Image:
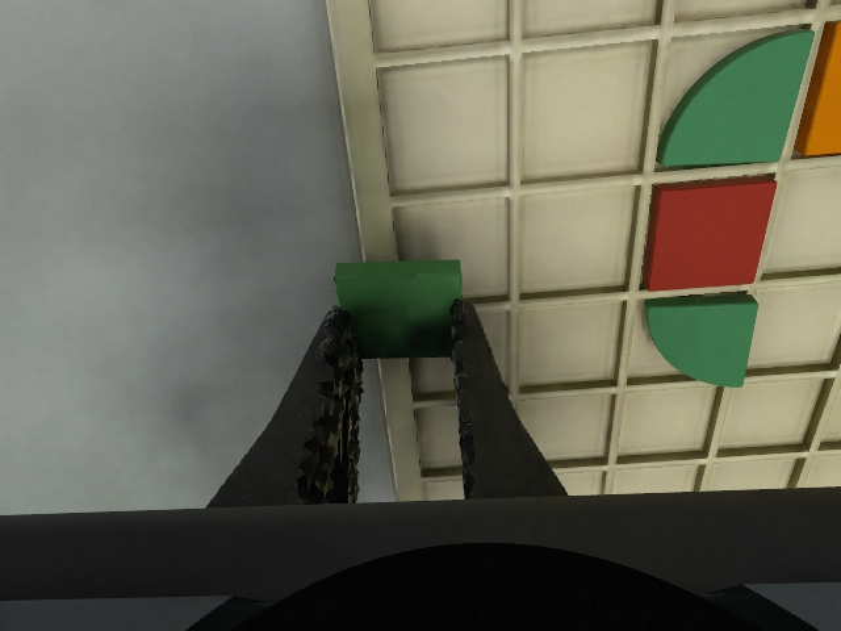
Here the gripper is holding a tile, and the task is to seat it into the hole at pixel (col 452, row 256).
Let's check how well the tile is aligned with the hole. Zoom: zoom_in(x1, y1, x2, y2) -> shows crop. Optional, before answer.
zoom_in(260, 80, 580, 400)
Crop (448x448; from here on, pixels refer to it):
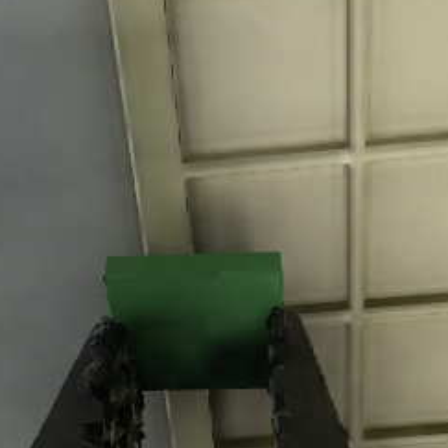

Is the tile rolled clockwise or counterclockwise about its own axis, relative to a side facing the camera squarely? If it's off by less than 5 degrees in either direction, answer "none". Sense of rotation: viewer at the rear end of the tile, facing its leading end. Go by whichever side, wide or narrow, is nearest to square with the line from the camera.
counterclockwise

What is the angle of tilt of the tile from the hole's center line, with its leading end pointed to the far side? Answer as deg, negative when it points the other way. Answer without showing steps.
-16

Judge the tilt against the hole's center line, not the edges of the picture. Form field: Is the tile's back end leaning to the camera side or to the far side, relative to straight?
The back end leans 16° to the far side.

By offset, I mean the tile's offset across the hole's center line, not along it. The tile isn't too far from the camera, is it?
Yes, it is.

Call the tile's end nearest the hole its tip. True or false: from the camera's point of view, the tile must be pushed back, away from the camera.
False

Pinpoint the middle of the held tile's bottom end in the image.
[199, 315]

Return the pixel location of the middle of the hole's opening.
[270, 247]

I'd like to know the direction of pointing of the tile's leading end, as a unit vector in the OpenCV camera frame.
[0.01, -0.72, 0.70]

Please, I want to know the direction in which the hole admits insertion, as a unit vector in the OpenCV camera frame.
[0.00, -0.50, 0.87]

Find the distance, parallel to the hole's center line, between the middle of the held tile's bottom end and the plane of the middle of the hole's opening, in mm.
15.5 mm

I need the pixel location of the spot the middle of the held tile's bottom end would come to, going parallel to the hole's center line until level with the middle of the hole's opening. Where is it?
[202, 272]
